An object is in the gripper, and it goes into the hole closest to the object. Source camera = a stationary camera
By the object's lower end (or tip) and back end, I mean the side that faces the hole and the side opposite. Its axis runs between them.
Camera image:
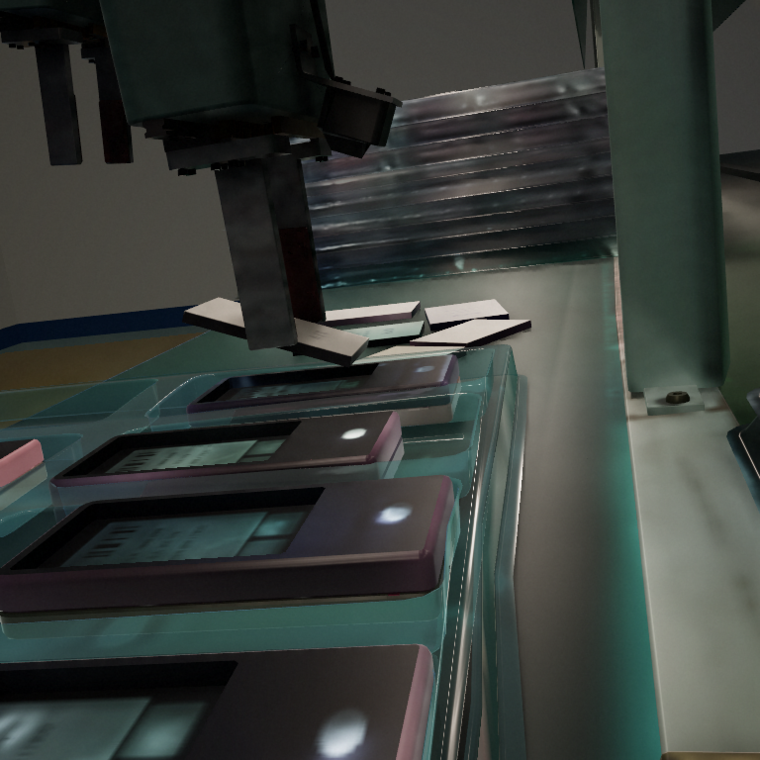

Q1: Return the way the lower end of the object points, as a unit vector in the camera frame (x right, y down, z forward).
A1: [-0.23, 0.94, 0.24]

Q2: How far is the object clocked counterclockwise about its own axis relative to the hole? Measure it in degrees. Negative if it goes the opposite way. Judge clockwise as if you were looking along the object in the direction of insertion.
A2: 0

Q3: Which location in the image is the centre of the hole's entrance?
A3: [291, 382]

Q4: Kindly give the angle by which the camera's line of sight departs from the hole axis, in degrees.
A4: 78°

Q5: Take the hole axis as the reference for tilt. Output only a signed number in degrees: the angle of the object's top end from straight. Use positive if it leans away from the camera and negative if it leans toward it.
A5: -5

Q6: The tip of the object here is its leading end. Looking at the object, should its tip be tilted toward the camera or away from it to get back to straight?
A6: toward

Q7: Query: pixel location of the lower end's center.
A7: [278, 335]

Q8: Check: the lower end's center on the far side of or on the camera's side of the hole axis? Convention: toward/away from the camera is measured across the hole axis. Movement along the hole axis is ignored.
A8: Camera's side

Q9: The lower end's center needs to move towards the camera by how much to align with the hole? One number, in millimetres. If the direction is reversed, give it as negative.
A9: -10

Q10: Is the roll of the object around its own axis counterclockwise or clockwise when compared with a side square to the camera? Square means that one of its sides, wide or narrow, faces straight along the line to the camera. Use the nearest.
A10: Clockwise

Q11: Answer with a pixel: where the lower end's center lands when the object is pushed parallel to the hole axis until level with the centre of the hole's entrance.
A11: [286, 388]

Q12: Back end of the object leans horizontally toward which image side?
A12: Right

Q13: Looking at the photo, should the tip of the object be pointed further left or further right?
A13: It should be pointed further right.

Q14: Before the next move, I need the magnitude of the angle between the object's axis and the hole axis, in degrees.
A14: 21°
